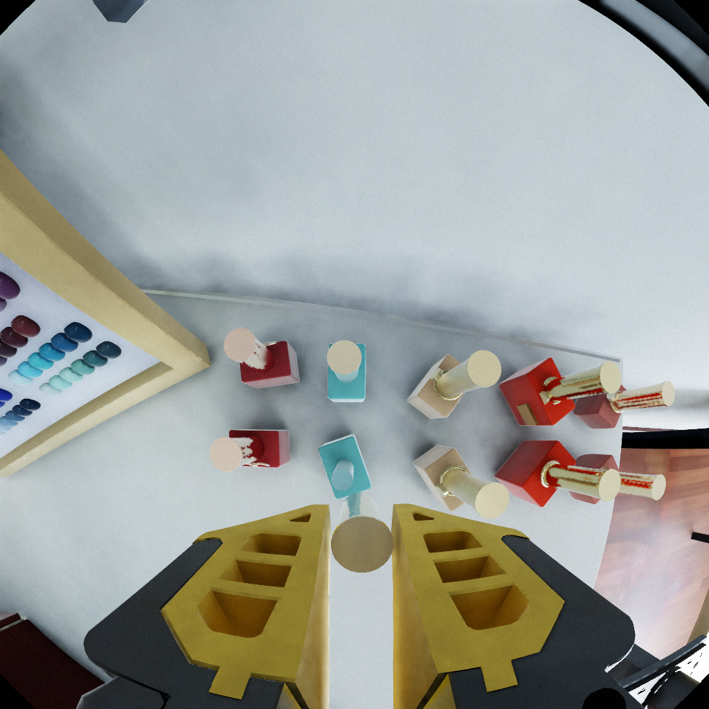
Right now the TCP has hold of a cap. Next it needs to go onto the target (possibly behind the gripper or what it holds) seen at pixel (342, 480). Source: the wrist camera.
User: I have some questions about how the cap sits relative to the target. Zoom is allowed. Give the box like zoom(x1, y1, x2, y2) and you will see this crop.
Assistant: zoom(310, 430, 410, 530)
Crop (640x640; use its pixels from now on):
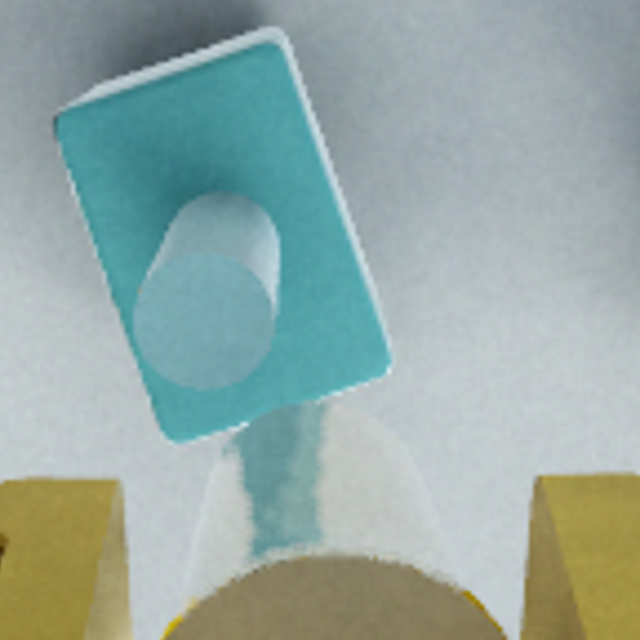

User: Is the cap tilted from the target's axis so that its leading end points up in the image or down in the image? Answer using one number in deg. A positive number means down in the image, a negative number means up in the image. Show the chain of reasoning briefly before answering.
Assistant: Leading end at x=314, y=506
20 mm back along its center line: x=321, y=587
If it were straight, that would be at x=319, y=608
The difference has a component of 20.8 px up in the image
At about 19.23 px/mm, that's 20.8 / 19.23 = 1.1 mm
Its tail end leans asin(1.1 / 20) = 3° that way, so its leading end points down in the image
Final answer: 3

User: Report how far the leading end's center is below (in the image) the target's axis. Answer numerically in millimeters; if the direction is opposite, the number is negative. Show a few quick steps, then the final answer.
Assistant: Leading end at x=314, y=506, target at x=204, y=321
Gap along the axis ≈ 18.8 mm
Pushed straight on, it lands at x=310, y=435
Its miss has a component of 113.9 px down in the image
Scale that way ≈ 14.61 px/mm
Offset = 113.9 / 14.61 = 7.8 mm
Final answer: 7.8

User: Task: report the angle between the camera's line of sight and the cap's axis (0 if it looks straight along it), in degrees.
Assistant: 12°

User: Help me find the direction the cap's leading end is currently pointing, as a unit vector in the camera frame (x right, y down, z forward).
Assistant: [0.00, 0.26, 0.96]

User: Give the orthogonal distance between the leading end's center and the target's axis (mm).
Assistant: 10.4 mm
